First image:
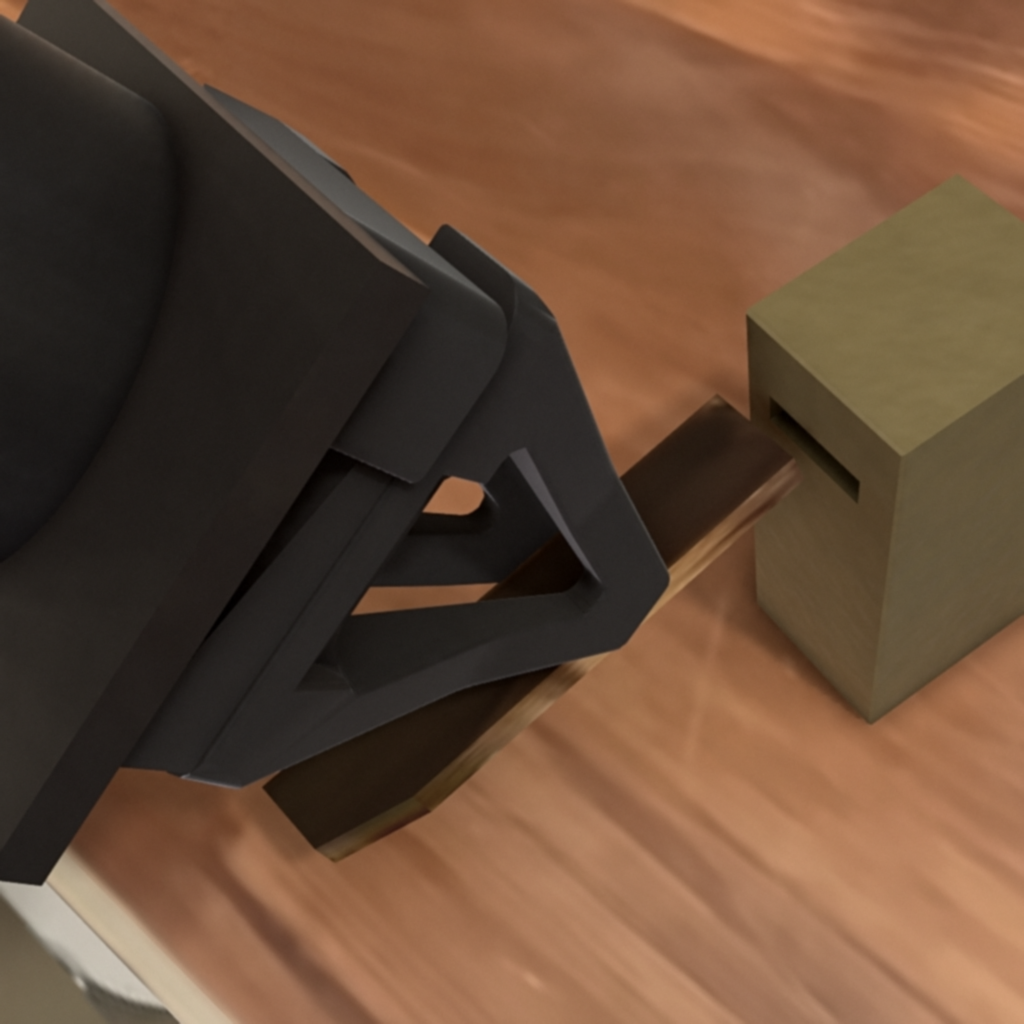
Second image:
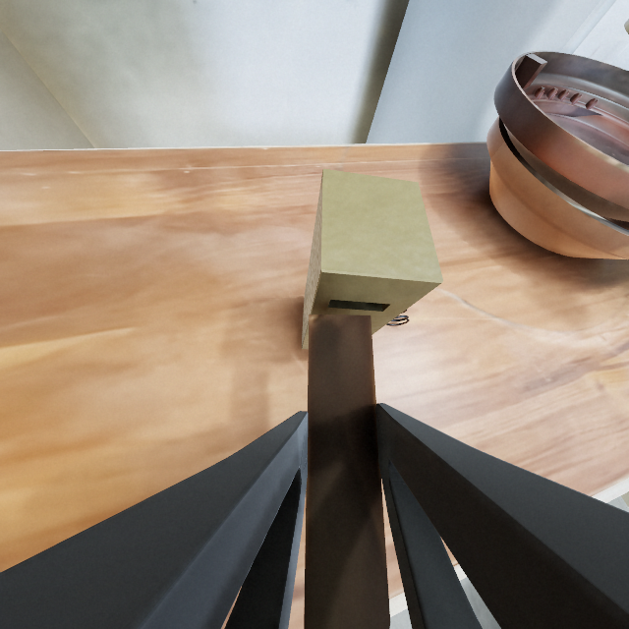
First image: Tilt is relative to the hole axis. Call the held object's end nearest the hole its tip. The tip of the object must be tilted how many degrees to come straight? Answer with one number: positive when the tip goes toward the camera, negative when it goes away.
-8°
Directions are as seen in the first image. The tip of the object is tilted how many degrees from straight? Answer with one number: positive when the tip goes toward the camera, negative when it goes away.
+8°
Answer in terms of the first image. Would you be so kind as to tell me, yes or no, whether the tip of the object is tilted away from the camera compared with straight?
No
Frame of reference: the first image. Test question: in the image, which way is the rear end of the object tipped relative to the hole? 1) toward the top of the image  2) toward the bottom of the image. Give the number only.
2
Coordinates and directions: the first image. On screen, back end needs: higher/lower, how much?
Higher, 7°
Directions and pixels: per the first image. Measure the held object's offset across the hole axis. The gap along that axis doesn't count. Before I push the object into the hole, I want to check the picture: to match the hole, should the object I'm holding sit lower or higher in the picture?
lower
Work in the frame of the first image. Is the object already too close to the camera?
No
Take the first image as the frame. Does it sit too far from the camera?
Yes.
